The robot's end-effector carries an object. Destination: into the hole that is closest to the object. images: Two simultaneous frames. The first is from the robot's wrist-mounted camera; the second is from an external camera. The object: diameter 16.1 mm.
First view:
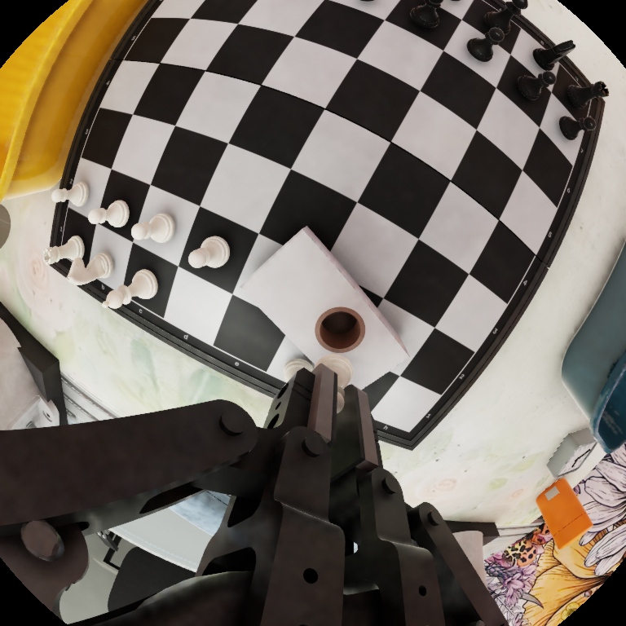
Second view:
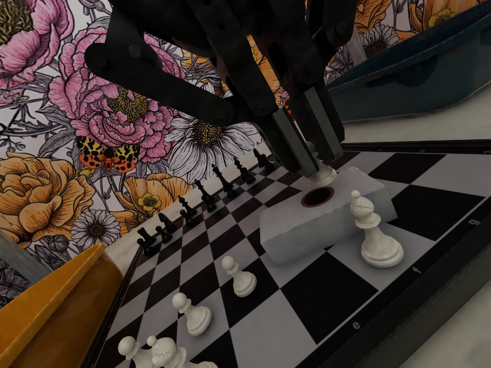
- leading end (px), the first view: (333, 370)
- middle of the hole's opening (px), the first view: (340, 330)
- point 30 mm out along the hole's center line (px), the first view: (343, 366)
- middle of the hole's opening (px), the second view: (317, 196)
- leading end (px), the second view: (323, 180)
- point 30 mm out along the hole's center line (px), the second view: (297, 158)
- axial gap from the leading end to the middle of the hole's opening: 13.6 mm
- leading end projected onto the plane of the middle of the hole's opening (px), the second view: (332, 198)
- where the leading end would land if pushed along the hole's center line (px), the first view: (333, 354)

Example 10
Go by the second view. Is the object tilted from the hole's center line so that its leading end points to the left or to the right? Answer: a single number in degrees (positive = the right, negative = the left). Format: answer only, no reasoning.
+1

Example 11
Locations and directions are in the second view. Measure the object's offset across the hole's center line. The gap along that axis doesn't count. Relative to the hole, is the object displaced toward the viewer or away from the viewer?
Toward the viewer

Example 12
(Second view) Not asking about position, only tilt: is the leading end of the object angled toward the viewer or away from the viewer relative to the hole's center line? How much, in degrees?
away, 1 degree

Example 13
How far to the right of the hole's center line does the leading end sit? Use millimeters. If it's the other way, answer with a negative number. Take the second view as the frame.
+7.8

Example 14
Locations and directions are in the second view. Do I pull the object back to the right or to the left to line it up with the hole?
left
